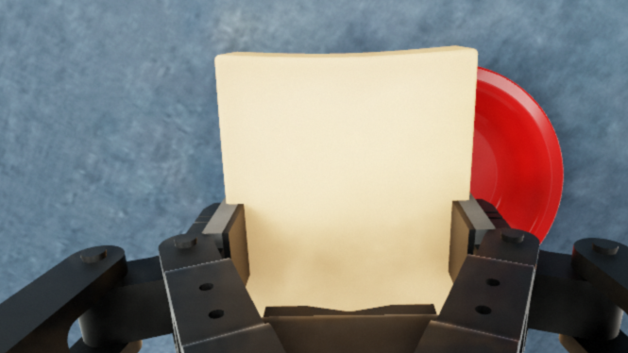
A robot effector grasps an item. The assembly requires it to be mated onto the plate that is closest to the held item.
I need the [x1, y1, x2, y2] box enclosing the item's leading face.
[226, 45, 461, 343]
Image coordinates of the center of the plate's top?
(438, 191)
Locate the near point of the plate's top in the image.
(404, 69)
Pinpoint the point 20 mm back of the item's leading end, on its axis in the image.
(348, 233)
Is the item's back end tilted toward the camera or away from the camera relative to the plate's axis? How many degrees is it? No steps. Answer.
toward, 1°
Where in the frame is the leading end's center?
(347, 210)
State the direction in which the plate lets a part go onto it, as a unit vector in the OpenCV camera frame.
[-0.01, -0.34, 0.94]
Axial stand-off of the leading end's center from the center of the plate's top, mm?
29 mm
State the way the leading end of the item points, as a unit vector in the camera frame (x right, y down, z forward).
[0.00, -0.32, 0.95]
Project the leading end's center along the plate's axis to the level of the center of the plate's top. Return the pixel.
(346, 182)
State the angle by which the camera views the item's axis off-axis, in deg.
20°
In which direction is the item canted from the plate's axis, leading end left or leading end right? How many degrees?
0°
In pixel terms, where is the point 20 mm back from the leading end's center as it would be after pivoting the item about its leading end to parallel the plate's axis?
(348, 234)
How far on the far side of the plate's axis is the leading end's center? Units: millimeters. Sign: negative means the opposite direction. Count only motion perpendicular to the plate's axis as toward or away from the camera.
-15
